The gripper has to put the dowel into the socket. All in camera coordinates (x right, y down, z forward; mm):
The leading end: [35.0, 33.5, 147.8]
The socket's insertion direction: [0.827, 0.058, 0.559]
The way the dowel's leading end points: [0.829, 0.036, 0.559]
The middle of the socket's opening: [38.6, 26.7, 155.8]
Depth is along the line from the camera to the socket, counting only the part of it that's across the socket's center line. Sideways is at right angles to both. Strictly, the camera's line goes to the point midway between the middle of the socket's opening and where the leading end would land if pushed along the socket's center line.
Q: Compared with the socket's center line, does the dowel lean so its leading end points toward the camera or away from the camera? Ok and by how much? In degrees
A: 0°
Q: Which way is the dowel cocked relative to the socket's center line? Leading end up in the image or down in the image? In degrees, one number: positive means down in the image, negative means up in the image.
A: -1
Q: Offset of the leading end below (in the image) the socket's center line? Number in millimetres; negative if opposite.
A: 8.0
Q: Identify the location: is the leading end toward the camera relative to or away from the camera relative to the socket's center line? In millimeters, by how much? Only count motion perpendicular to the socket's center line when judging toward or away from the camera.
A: Toward, 2.9 mm
